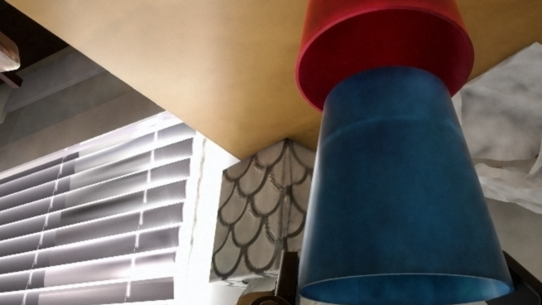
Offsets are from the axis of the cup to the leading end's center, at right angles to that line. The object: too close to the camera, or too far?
Too far
